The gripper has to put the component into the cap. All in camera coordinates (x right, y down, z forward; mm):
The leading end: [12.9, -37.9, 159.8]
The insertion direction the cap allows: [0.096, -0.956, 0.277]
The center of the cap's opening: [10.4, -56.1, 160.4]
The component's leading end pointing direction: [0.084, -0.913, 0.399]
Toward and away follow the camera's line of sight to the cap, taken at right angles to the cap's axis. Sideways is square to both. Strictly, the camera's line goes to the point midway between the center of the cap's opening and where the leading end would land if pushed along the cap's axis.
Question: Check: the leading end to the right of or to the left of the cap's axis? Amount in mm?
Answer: 4.0 mm right
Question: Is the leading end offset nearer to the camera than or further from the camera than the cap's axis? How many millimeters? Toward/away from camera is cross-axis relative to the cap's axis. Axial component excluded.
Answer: 4.6 mm further
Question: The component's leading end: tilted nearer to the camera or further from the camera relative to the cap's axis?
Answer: Further
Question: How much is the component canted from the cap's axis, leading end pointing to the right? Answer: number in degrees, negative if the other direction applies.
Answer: -1
